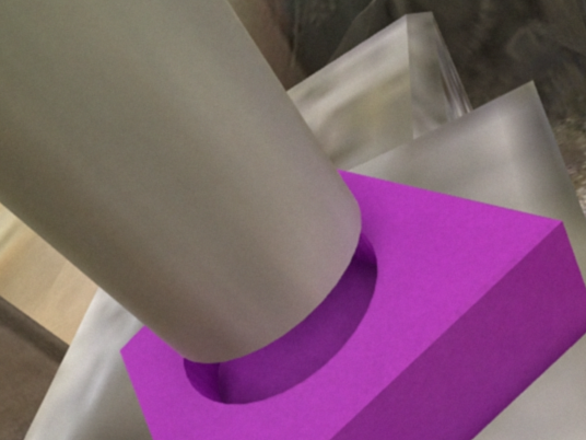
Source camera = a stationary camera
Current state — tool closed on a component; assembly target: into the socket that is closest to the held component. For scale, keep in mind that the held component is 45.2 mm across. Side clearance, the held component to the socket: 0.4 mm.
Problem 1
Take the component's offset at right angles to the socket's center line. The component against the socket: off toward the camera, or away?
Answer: away
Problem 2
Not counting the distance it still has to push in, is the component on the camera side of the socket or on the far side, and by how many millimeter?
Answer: On the far side, 1 mm.
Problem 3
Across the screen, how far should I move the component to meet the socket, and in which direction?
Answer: 3 mm to the left
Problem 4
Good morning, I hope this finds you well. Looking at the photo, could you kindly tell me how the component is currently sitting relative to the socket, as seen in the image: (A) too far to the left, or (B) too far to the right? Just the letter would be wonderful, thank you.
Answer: B
